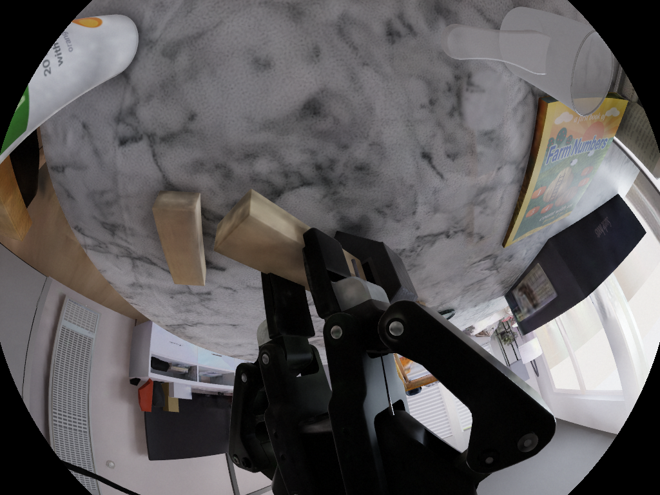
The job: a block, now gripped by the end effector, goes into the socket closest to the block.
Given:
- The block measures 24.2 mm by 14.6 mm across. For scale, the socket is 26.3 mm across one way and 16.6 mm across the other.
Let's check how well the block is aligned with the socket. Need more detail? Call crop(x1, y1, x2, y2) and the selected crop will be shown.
crop(220, 170, 420, 370)
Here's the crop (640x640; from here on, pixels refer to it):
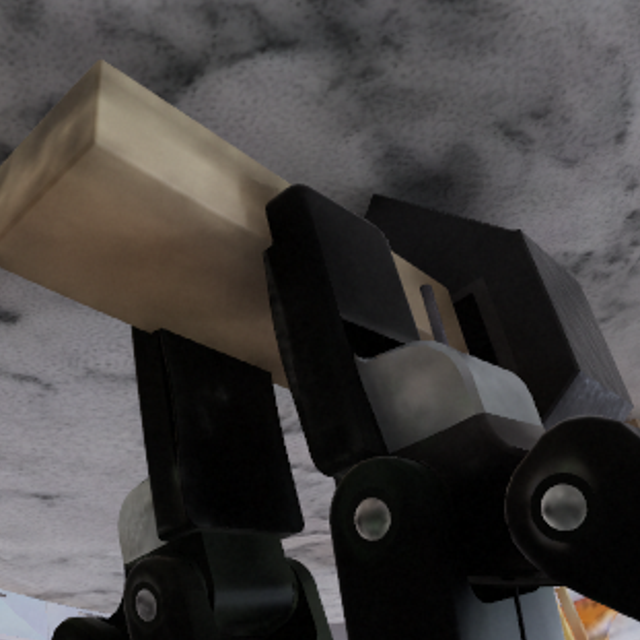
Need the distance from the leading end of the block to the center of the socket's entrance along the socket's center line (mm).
3 mm
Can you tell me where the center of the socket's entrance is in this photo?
(426, 365)
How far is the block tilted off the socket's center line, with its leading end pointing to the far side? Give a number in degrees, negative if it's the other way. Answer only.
-1
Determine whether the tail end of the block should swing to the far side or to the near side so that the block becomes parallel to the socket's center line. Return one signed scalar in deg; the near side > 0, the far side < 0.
1
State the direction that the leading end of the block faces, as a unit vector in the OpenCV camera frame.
[0.62, 0.39, 0.68]
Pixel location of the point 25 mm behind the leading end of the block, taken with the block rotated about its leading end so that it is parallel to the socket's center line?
(313, 309)
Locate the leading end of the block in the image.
(404, 353)
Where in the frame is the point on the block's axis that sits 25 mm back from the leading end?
(312, 306)
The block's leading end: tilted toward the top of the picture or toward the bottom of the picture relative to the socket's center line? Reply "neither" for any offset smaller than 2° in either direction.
neither
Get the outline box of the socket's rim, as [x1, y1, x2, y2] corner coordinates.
[360, 292, 501, 436]
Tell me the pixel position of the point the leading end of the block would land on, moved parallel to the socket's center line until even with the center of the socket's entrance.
(414, 358)
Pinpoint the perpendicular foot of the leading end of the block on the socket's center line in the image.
(415, 360)
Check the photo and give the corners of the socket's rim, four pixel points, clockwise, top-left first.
(360, 359), (472, 292), (501, 371), (380, 436)
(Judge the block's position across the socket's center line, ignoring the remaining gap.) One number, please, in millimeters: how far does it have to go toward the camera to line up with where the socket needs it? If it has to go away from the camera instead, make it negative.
+3 mm
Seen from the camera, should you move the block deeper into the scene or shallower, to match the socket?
Shallower
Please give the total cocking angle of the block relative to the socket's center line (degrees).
1°
